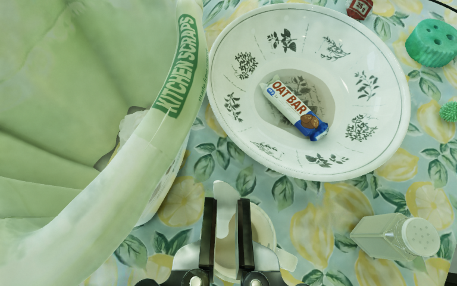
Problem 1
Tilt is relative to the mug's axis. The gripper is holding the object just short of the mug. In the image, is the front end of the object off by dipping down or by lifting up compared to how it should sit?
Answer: down
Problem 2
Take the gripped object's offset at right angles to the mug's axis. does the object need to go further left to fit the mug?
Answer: no
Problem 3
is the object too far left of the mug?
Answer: yes
